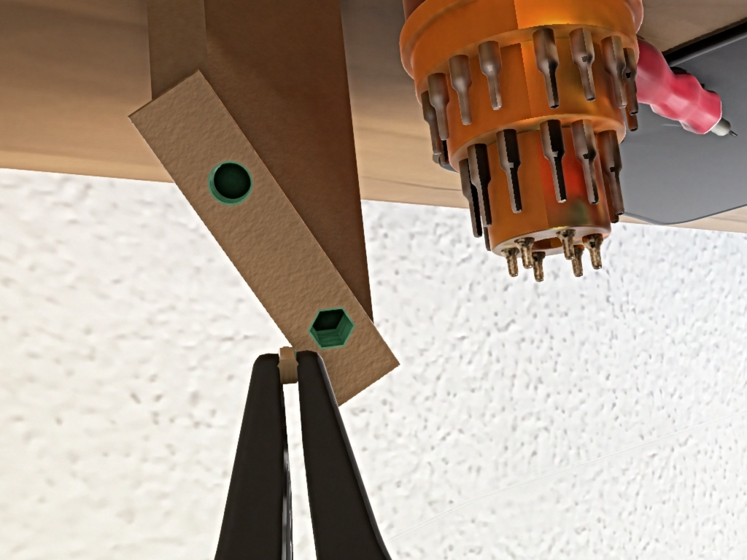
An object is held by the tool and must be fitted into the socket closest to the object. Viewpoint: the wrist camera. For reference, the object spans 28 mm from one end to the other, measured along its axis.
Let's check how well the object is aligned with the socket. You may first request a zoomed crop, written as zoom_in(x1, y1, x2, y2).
zoom_in(180, 240, 410, 470)
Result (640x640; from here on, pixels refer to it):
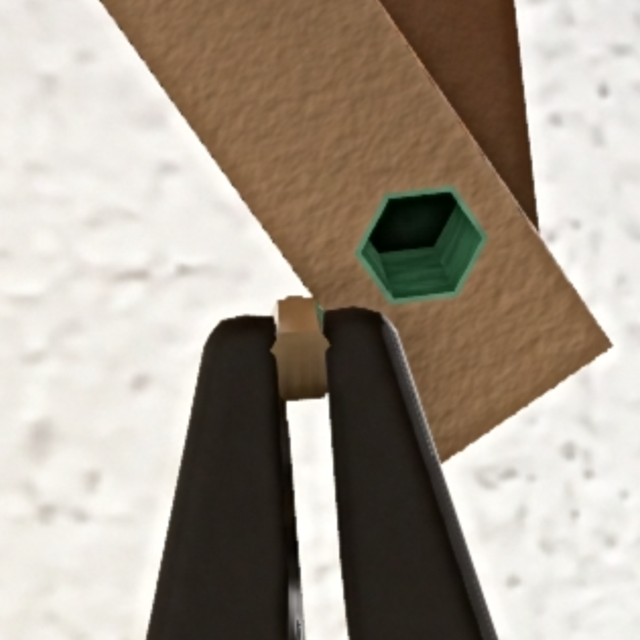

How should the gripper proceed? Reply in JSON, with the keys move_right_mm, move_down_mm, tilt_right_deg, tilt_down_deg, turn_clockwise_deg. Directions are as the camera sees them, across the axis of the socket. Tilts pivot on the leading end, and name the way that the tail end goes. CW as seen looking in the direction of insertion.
{"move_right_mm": 8.5, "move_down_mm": -2.7, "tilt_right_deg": 1, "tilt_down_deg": 7, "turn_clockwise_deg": 0}
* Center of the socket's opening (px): (421, 245)
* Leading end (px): (295, 307)
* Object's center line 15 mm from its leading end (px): (298, 335)
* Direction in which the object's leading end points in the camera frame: [-0.12, -0.02, 0.99]

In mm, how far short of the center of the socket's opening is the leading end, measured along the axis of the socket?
Hard to tell when looking along the axis: probably 2 to 18 mm. A look from the side would settle it.
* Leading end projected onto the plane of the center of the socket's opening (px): (292, 289)
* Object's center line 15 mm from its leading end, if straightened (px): (304, 369)
